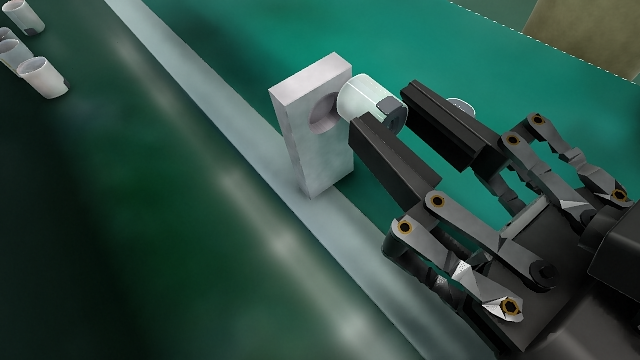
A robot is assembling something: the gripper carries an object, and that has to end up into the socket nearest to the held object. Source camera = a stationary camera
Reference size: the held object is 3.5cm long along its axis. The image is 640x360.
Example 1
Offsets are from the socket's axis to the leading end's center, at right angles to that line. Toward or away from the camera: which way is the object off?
Away from the camera
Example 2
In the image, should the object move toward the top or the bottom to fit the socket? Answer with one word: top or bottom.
bottom
